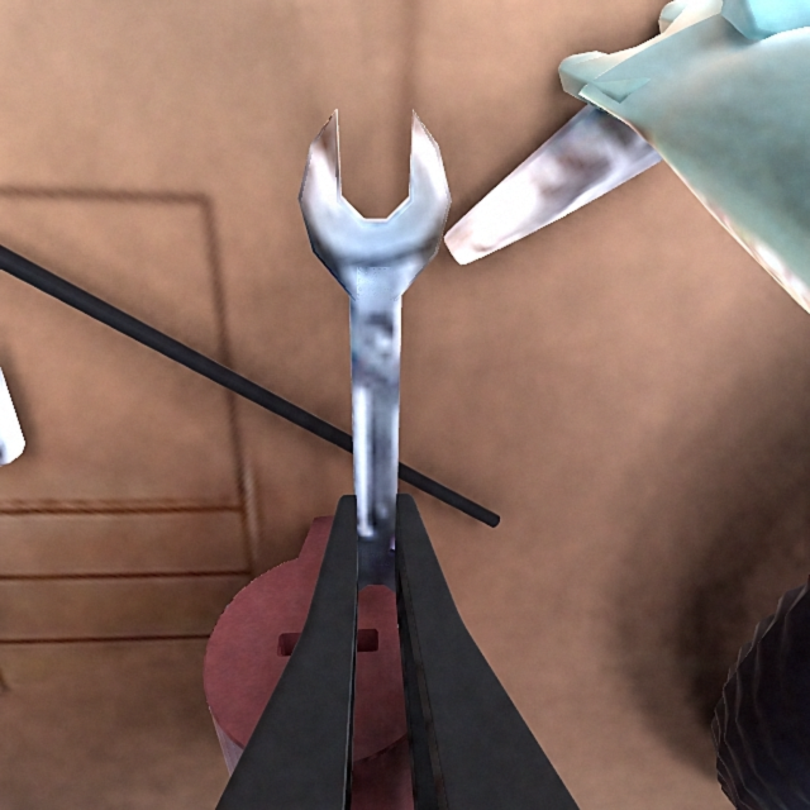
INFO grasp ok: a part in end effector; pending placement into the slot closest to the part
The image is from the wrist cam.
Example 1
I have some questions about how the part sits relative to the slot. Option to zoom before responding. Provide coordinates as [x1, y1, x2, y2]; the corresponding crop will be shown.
[130, 290, 550, 710]
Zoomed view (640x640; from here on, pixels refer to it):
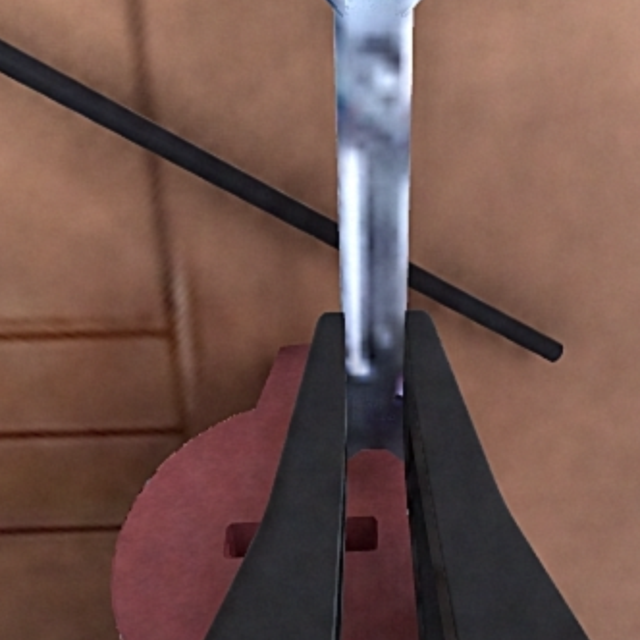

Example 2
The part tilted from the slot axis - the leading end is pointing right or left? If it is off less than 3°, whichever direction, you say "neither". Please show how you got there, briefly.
Leading end at [374, 506]
50 mm back along its center line: [374, 254]
If it were straight, that would be at [369, 264]
The difference has a component of 5.9 px right
At about 7.61 px/mm, that's 5.9 / 7.61 = 0.8 mm
Its back end leans asin(0.8 / 50) = 1° that way, so its leading end points left
Final answer: neither

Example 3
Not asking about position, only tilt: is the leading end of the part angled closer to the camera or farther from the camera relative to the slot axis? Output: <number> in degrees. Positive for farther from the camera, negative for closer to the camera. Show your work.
Leading end at [374, 506]
50 mm back along its center line: [374, 254]
If it were straight, that would be at [369, 264]
The difference has a component of 10.5 px farther from the camera
At about 4.82 px/mm, that's 10.5 / 4.82 = 2.2 mm
Its back end leans asin(2.2 / 50) = 3° that way, so its leading end points closer to the camera
Final answer: -3

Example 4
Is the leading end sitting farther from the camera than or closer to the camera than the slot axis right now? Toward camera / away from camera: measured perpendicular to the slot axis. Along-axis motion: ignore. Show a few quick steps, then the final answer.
Leading end at [374, 506], slot at [301, 536]
Gap along the axis ≈ 3.7 mm
Pushed straight in, it lands at [374, 520]
Its miss has a component of 8.6 px farther from the camera
Scale that way ≈ 5.4 px/mm
Offset = 8.6 / 5.4 = 1.6 mm
Final answer: farther

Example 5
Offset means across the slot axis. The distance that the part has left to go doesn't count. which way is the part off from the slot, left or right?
right

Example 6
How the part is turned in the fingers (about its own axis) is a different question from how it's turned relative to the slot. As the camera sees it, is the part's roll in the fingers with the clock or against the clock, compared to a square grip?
with the clock

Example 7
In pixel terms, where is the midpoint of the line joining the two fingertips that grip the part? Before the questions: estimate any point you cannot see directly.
[373, 330]

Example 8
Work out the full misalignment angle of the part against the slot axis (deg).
3°
